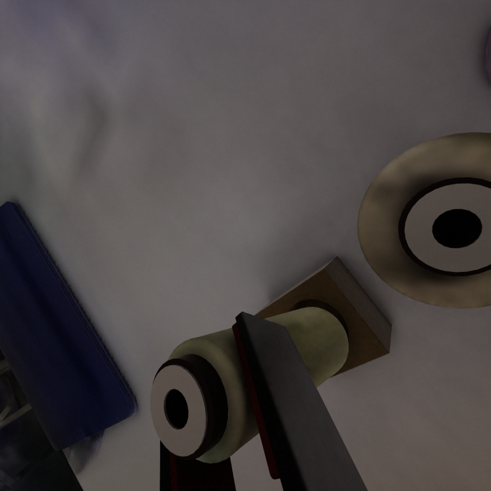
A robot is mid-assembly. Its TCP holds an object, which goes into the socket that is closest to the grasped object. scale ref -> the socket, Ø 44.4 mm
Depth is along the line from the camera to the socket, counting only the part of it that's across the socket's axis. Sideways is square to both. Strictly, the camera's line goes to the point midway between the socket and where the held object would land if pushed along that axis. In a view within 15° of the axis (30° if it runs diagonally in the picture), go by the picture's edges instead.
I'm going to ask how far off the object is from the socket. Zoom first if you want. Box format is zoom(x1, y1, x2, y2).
zoom(130, 210, 400, 480)
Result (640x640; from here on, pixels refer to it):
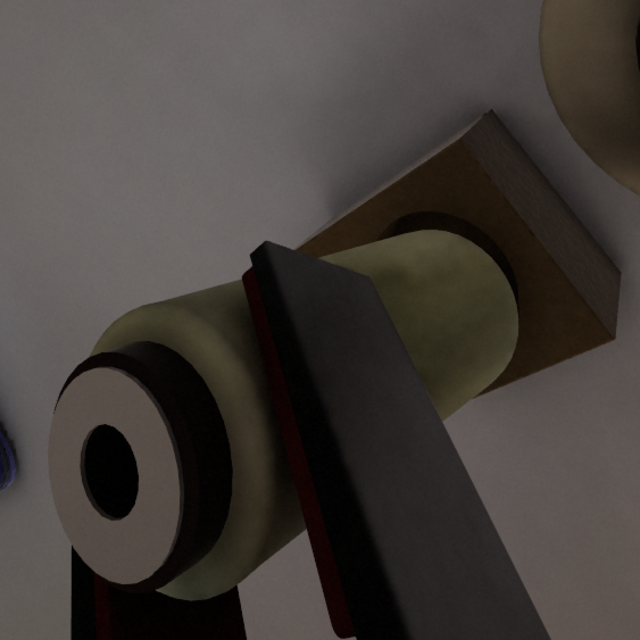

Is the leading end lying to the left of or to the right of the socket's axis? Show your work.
Leading end at [446, 305], socket at [439, 282]
Gap along the axis ≈ 13.2 mm
Pushed straight in, it lands at [458, 284]
Its miss has a component of 16.9 px to the right
Scale that way ≈ 3.63 px/mm
Offset = 16.9 / 3.63 = 4.7 mm
Answer: right

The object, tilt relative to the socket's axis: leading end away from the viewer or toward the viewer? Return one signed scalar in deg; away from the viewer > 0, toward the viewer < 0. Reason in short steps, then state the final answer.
Leading end at [446, 305]
50 mm back along its center line: [364, 344]
If it were straight, that would be at [381, 414]
The difference has a component of 38.0 px toward the viewer
At about 3.77 px/mm, that's 38.0 / 3.77 = 10.1 mm
Its tail end leans asin(10.1 / 50) = 12° that way, so its leading end points away from the viewer
Answer: +12

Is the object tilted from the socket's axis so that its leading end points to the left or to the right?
right

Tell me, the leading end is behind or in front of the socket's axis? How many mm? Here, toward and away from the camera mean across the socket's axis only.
in front, 3.1 mm

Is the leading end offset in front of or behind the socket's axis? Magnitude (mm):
in front, 3.1 mm
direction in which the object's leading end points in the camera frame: [0.57, 0.12, 0.81]
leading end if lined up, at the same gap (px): [426, 302]
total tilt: 17°
